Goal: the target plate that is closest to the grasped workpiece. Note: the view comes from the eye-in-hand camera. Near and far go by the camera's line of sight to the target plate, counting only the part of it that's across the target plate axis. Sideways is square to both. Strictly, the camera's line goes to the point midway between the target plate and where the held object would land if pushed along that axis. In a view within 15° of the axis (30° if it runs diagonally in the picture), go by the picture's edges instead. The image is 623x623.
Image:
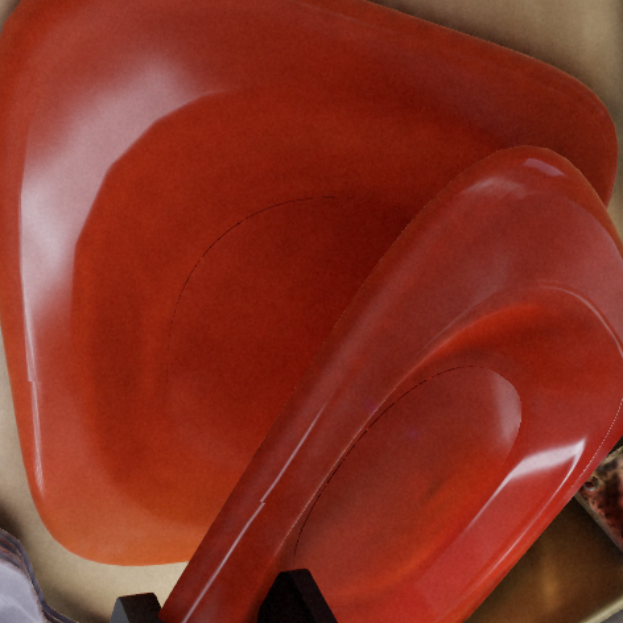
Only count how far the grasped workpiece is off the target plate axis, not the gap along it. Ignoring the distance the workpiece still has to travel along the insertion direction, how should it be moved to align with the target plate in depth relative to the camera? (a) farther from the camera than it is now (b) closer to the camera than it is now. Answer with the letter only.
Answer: b
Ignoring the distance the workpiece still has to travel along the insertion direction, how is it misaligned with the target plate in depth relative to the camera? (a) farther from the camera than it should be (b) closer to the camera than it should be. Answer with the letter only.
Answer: a
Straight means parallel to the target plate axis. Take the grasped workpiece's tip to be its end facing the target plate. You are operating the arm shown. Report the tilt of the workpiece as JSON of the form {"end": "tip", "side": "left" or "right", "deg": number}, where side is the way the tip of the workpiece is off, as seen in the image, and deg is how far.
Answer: {"end": "tip", "side": "left", "deg": 11}
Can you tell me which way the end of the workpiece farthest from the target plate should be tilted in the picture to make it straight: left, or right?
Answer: Left
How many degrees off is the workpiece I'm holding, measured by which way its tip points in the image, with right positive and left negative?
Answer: -11°
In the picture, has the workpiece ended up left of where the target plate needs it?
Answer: No
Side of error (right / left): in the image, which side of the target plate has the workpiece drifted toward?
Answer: Right
